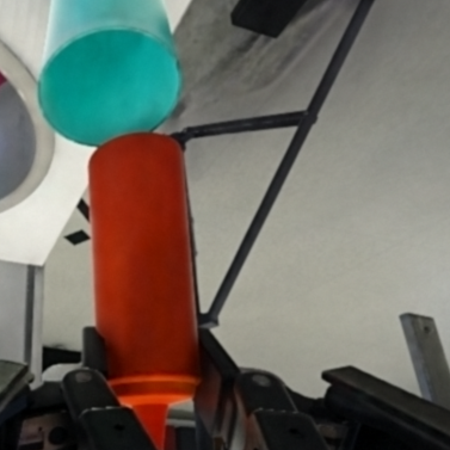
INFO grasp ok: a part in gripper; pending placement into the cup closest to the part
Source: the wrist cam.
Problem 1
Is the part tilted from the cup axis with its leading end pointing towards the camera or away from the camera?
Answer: towards

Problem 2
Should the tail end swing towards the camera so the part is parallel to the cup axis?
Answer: yes

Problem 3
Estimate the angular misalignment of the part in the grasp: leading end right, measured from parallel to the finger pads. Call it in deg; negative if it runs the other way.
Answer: -2

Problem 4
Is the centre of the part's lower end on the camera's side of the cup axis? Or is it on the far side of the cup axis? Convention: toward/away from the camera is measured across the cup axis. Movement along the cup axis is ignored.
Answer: far side

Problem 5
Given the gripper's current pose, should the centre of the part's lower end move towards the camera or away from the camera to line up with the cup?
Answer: towards

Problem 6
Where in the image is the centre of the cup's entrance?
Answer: [108, 95]

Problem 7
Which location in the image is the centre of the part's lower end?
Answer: [134, 160]

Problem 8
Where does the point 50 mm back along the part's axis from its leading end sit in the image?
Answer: [141, 283]

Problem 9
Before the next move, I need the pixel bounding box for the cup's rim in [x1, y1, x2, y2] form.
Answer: [40, 30, 178, 145]

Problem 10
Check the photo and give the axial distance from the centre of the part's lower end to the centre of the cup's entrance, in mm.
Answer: 6.2 mm

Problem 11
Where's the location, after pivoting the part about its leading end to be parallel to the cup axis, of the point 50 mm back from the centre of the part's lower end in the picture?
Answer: [139, 276]

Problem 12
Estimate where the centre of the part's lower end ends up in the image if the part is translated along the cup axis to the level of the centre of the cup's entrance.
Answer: [133, 147]

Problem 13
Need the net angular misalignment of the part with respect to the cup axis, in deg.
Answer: 7°
